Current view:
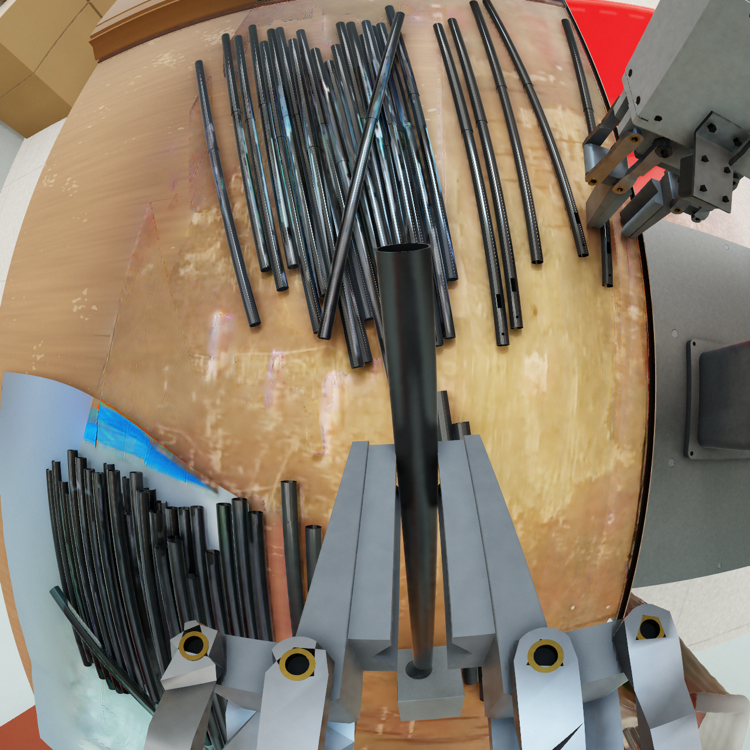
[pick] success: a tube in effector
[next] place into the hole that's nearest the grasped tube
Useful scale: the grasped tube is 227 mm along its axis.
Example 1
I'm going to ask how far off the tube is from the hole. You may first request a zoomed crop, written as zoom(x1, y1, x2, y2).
zoom(360, 600, 460, 700)
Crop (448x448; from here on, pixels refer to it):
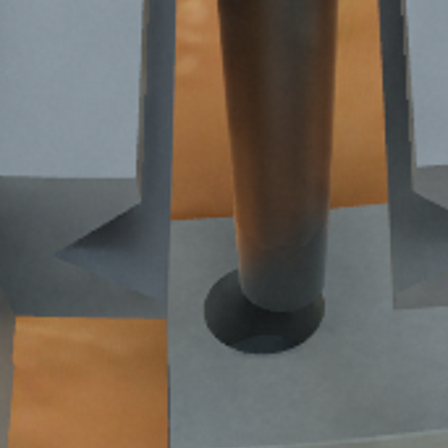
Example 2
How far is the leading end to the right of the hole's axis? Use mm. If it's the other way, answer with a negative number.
2.7
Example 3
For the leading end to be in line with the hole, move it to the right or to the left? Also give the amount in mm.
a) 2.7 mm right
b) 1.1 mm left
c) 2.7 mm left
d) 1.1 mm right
c
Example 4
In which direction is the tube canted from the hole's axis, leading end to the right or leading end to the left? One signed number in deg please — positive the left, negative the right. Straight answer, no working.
0
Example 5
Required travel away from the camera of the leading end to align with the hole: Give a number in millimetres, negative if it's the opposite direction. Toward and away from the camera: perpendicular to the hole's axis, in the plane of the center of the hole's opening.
3.9
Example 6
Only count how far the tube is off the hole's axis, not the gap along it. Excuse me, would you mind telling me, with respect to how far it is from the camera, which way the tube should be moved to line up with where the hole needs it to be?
Farther from the camera
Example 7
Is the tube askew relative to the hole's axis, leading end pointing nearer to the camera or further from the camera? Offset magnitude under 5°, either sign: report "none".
further
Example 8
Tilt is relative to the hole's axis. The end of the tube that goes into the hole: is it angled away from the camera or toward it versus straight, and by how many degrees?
Away from the camera, 9°
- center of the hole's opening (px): (264, 308)
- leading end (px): (282, 278)
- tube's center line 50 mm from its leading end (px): (280, 149)
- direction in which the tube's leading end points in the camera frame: [0.10, 0.87, 0.48]
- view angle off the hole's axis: 26°
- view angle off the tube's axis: 18°
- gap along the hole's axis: 17.8 mm
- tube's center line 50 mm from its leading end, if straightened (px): (277, 94)
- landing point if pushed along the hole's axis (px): (284, 329)
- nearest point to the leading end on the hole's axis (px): (261, 256)
